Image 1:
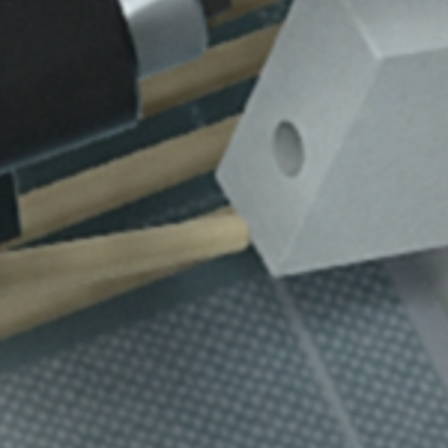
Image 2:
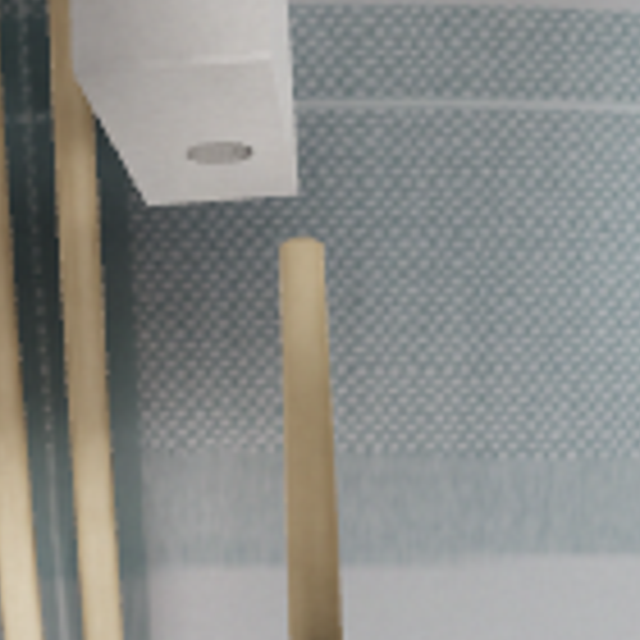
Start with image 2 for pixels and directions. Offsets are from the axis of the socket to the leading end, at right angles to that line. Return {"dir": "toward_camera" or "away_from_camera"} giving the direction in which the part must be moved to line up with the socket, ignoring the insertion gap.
{"dir": "toward_camera"}
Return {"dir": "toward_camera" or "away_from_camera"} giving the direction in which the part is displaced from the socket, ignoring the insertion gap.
{"dir": "away_from_camera"}
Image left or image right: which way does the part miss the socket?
Image right
